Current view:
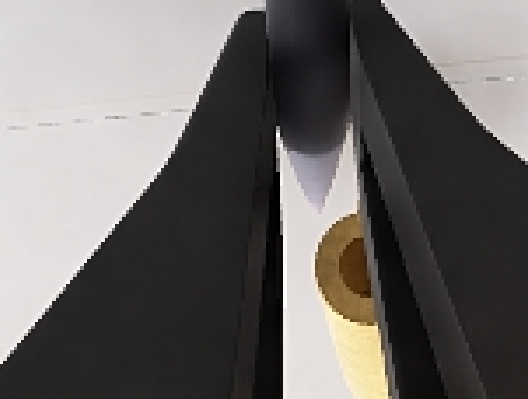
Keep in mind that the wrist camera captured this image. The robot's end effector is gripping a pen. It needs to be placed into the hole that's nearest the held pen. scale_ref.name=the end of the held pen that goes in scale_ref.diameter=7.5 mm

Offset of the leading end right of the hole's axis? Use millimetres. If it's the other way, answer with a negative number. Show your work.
Leading end at (317, 211), hole at (367, 265)
Gap along the axis ≈ 14.8 mm
Pushed straight in, it lands at (328, 254)
Its miss has a component of 35.7 px left
Scale that way ≈ 6.81 px/mm
Offset = 35.7 / 6.81 = 5.2 mm
So: -5.2

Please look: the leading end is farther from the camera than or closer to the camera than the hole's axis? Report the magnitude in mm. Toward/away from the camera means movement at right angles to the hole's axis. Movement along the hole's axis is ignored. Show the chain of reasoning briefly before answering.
Leading end at (317, 211), hole at (367, 265)
Gap along the axis ≈ 14.8 mm
Pushed straight in, it lands at (328, 254)
Its miss has a component of 20.5 px farther from the camera
Scale that way ≈ 7.35 px/mm
Offset = 20.5 / 7.35 = 2.8 mm
So: 2.8 mm farther

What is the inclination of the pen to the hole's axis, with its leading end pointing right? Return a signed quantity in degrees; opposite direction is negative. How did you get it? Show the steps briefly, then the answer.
Leading end at (317, 211)
30 mm back along its center line: (313, 98)
If it were straight, that would be at (289, 103)
The difference has a component of 24.5 px right
At about 8.5 px/mm, that's 24.5 / 8.5 = 2.9 mm
Its tail end leans asin(2.9 / 30) = 6° that way, so its leading end points left
So: -6
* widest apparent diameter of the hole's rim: 62 px
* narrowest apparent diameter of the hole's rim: 56 px
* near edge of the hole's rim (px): (374, 296)
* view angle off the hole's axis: 20 degrees
